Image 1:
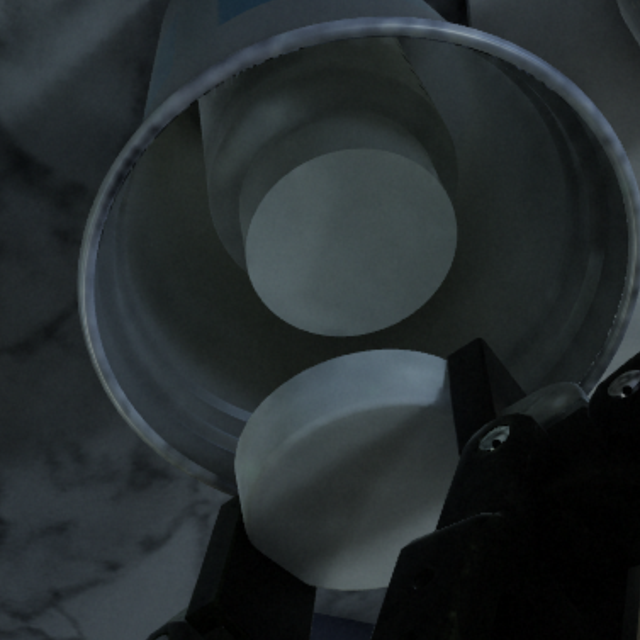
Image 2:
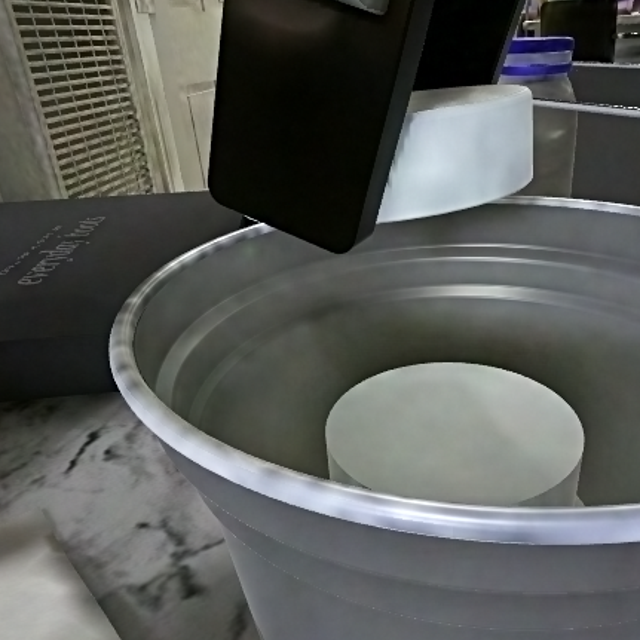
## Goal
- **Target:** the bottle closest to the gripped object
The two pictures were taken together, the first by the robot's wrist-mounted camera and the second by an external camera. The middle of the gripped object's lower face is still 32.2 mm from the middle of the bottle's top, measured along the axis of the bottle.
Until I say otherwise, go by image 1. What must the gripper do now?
Tilt the gripped object's back end 4° toward the viewer, pivoting on its leading end. Shift the gripped object 7.6 mm to the right and 21.4 mm toward the viewer. Then guide it straight on.
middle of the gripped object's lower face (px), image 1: (365, 450)
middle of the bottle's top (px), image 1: (351, 248)
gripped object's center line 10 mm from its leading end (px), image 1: (377, 491)
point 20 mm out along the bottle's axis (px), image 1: (369, 305)
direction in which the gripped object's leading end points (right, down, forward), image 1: [-0.15, -0.63, 0.76]
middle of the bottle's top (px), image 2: (451, 422)
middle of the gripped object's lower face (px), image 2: (384, 190)
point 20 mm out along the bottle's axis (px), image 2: (454, 306)
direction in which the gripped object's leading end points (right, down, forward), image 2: [0.12, 0.87, 0.47]
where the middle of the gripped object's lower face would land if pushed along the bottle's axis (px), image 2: (389, 363)
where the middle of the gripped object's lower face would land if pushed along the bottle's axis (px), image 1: (338, 346)
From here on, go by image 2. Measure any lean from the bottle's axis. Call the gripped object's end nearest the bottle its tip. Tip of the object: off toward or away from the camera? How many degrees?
Toward, 2°
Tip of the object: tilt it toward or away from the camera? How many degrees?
Away, 2°
